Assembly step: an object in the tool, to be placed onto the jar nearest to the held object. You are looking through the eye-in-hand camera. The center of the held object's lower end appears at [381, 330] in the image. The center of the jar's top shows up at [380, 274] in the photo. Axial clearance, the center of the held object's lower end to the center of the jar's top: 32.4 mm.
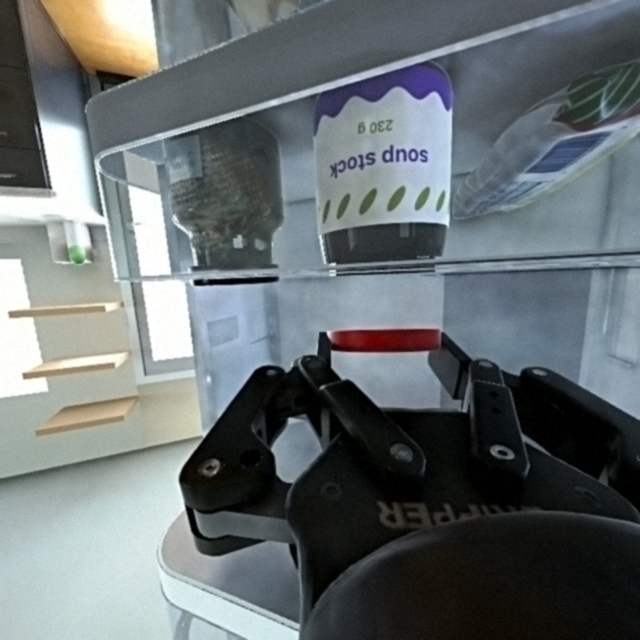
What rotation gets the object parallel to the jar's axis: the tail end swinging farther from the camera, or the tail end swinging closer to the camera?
Farther
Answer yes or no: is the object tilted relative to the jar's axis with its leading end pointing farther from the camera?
Yes
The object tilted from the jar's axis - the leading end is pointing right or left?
Left
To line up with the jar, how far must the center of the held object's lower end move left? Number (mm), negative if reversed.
+1
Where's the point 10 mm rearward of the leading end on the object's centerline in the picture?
[381, 347]
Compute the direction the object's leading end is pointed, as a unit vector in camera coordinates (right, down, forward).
[-0.02, -1.00, 0.05]
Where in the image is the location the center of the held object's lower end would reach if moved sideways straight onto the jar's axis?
[380, 330]
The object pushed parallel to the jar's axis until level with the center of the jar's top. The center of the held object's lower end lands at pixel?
[381, 274]
